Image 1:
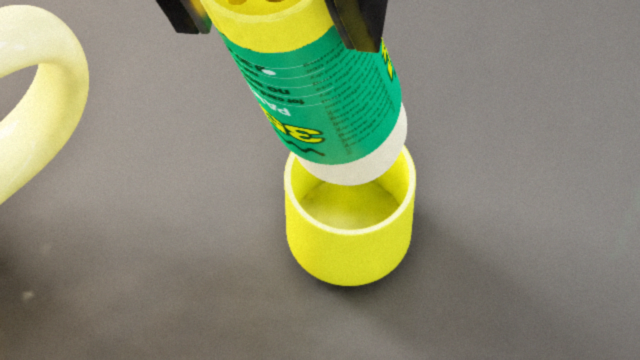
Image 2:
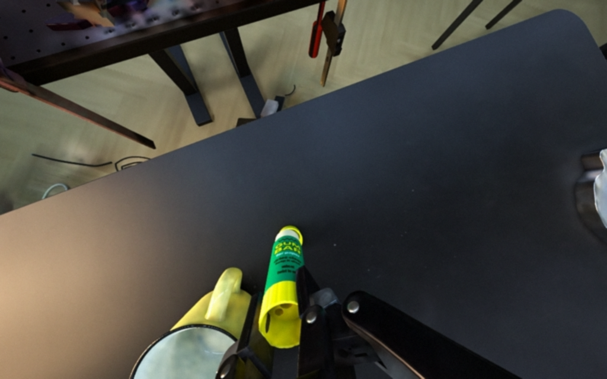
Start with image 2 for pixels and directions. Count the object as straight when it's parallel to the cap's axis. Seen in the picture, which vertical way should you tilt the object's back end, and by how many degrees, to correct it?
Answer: Up, 14°
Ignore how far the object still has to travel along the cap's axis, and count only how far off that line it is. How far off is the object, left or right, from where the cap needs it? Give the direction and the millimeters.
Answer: 3 mm left
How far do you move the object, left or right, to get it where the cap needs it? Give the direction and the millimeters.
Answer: 3 mm right
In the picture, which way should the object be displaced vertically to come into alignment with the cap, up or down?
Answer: Down
